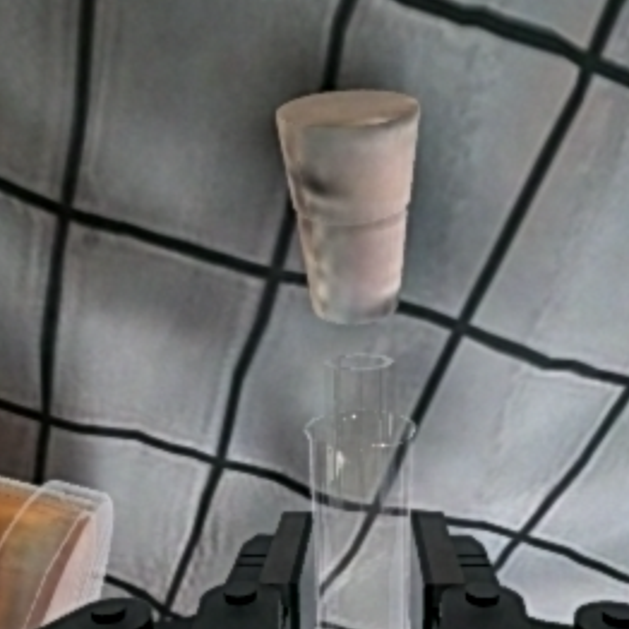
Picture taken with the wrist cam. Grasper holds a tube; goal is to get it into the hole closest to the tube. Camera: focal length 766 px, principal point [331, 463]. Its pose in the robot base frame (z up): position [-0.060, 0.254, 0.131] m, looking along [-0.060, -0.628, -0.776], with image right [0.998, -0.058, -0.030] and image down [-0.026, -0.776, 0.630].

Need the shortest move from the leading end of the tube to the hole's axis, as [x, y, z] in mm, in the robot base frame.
[-0.2, 0.0, 0.1]
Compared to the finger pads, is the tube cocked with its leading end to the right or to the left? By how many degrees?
1° left
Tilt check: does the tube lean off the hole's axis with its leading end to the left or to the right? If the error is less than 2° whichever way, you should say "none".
none
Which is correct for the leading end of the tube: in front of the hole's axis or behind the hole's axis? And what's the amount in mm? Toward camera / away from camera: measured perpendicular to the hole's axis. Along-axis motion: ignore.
0 mm
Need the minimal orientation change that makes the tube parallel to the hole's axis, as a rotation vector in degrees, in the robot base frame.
[17, 0, 1]
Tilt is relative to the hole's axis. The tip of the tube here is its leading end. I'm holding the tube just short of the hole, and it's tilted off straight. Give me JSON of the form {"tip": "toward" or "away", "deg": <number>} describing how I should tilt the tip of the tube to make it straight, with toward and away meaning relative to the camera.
{"tip": "toward", "deg": 17}
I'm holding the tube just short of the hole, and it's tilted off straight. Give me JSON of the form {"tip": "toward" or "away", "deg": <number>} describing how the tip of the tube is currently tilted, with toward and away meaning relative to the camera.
{"tip": "away", "deg": 17}
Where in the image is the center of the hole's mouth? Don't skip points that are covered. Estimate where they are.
[355, 305]
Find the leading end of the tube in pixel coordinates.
[359, 361]
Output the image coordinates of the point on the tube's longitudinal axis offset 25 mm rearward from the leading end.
[361, 488]
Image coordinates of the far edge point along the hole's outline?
[354, 288]
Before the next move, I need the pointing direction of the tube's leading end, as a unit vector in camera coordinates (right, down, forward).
[-0.03, -0.93, -0.36]
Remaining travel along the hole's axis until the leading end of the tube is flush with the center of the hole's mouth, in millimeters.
11 mm
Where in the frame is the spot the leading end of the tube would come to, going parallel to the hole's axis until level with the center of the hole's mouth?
[356, 305]
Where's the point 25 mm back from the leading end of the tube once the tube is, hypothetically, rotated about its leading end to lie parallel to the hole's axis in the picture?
[363, 469]
